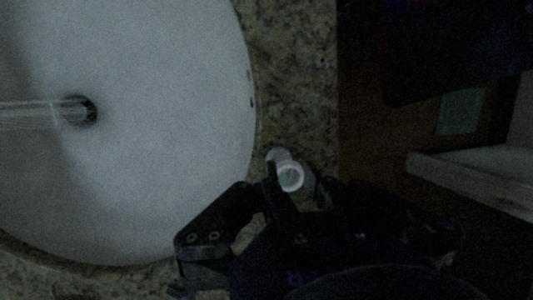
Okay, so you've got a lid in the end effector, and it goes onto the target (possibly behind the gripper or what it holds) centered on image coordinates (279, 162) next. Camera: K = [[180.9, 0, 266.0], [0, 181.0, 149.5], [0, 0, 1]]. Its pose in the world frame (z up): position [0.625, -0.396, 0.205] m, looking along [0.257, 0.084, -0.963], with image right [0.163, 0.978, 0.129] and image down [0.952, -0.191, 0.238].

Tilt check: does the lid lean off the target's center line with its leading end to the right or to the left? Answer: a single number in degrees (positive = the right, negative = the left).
+4
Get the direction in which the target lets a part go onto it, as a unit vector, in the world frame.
[0.00, 0.00, -1.00]
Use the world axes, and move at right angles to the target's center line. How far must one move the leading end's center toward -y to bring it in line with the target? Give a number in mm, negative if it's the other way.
+1.6
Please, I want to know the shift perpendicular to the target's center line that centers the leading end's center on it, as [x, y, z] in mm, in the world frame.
[-5.1, -1.6, 0.0]
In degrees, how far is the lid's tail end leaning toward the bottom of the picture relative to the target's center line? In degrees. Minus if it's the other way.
+6
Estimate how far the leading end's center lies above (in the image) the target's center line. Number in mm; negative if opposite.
-4.8
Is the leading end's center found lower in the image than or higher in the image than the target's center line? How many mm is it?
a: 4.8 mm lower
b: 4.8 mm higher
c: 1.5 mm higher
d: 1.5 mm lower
a
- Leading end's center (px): x=287, y=174
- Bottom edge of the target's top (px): x=279, y=173
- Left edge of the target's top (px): x=267, y=162
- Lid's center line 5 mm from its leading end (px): x=288, y=176
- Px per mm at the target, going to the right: 0.9
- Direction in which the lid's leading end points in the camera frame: [-0.06, -0.35, 0.94]
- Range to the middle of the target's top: 20.3 cm
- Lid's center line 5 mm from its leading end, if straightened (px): x=288, y=176
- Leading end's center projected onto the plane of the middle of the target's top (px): x=282, y=166
